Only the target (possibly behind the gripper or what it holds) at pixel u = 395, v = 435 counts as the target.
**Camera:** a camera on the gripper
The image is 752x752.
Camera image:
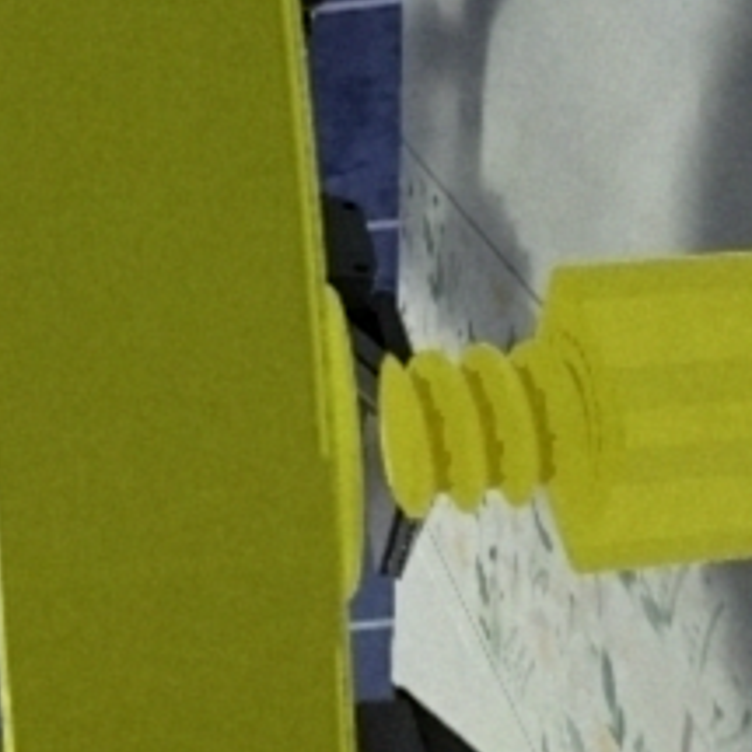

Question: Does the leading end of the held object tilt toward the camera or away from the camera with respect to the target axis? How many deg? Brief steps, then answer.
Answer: If it were straight, the held object would be seen about 81° from end-on
It's seen about 82° from end-on
Its rear end leans 82 - 81 = 1° away from the camera, so its leading end points toward the camera
Final answer: Toward, 1°
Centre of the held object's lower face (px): [337, 442]
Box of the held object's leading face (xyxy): [316, 284, 363, 599]
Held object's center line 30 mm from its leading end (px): [105, 457]
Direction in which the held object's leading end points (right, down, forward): [0.99, -0.07, 0.12]
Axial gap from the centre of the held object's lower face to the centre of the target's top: 7.1 mm
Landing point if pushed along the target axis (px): [391, 437]
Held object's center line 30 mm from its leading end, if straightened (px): [105, 462]
